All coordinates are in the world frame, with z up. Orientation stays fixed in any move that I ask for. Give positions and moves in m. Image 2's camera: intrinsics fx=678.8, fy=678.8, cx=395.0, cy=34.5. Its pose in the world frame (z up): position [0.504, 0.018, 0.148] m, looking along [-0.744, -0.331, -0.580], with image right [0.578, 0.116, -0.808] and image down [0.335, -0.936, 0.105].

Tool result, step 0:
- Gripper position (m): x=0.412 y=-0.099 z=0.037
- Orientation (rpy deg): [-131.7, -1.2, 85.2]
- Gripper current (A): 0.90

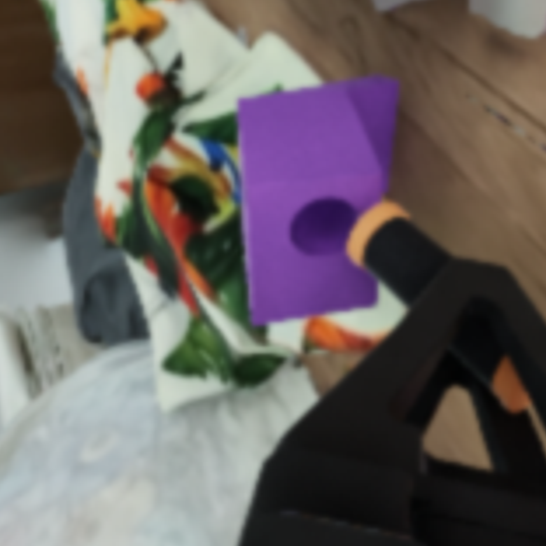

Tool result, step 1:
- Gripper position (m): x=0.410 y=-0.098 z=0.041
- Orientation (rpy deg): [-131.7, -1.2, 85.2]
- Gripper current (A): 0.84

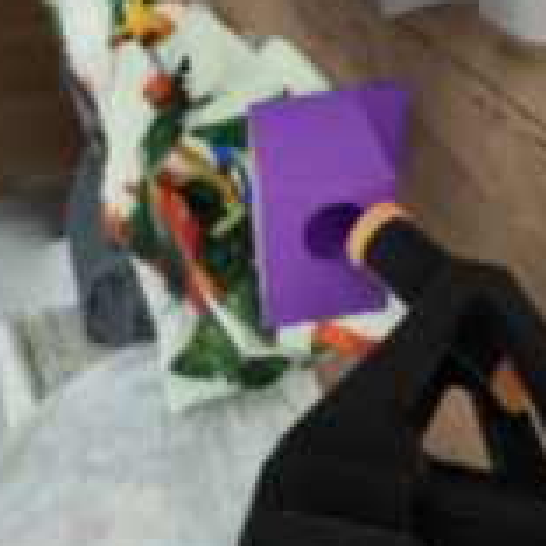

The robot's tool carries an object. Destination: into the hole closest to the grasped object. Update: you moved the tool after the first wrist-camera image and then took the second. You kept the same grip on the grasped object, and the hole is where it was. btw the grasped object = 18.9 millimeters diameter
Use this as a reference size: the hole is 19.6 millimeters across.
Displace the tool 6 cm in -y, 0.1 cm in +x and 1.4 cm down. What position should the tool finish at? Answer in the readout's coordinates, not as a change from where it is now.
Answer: x=0.411 y=-0.158 z=0.027

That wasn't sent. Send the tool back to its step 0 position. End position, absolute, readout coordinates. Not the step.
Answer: x=0.412 y=-0.099 z=0.037
